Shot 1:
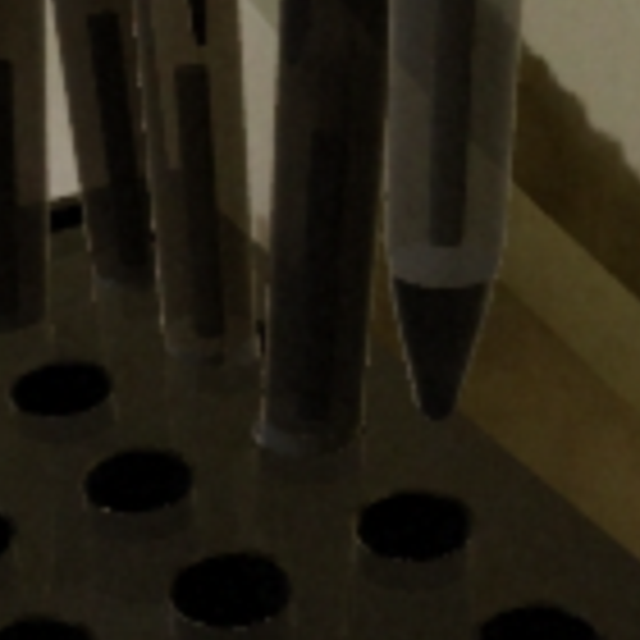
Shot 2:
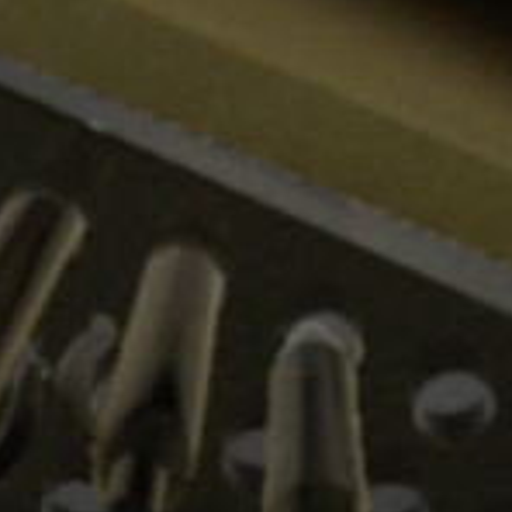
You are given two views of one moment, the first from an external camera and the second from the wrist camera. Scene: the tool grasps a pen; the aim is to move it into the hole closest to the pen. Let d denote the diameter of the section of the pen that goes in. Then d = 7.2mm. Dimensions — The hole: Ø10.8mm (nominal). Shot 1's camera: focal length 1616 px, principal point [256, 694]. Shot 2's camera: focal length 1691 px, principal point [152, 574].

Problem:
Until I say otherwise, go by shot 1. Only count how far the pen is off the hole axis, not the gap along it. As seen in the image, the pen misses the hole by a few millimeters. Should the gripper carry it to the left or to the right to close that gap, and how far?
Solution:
To the left, 2 mm
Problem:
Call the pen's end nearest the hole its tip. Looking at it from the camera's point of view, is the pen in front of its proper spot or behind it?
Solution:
behind
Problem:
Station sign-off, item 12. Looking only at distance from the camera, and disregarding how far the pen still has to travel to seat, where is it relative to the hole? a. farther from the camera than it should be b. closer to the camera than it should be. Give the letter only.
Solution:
a
